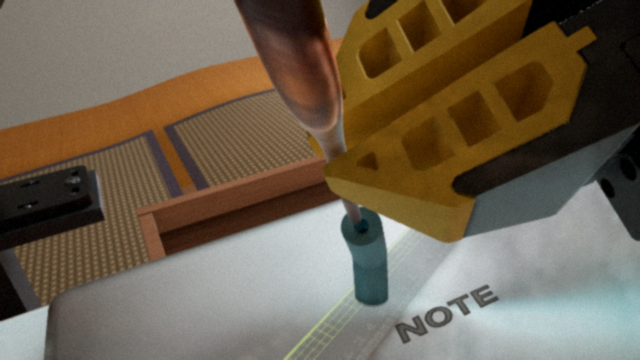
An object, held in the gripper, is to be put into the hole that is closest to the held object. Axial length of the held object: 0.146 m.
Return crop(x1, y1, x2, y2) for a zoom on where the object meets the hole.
crop(310, 170, 410, 270)
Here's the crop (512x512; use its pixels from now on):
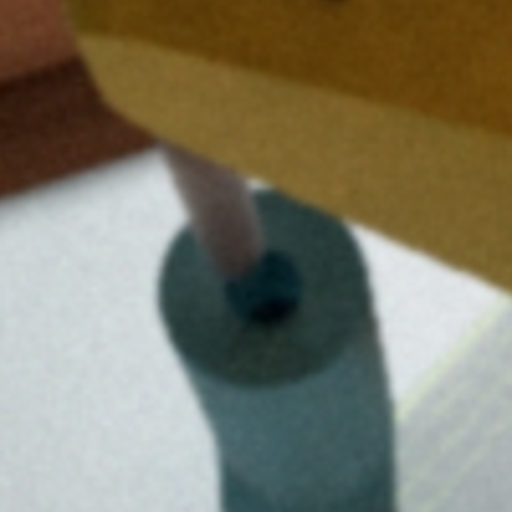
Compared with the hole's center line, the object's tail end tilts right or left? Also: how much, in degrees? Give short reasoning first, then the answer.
Leading end at [235, 257]
10 mm back along its center line: [221, 214]
If it were straight, that would be at [220, 213]
The difference has a component of 0.6 px right
At about 13.48 px/mm, that's 0.6 / 13.48 = 0.0 mm
Its tail end leans asin(0.0 / 10) = 0° that way
Final answer: 0°
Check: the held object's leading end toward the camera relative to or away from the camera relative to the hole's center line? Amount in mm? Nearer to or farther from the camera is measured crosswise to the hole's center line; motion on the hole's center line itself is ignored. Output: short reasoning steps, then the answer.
Leading end at [235, 257], hole at [262, 286]
Gap along the axis ≈ 0.8 mm
Pushed straight in, it lands at [236, 260]
Its miss has a component of 32.8 px away from the camera
Scale that way ≈ 12.16 px/mm
Offset = 32.8 / 12.16 = 2.7 mm
Final answer: Away, 2.7 mm
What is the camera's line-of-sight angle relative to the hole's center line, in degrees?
19°
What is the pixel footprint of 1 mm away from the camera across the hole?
12.2
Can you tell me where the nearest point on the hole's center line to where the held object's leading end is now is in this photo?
[261, 283]
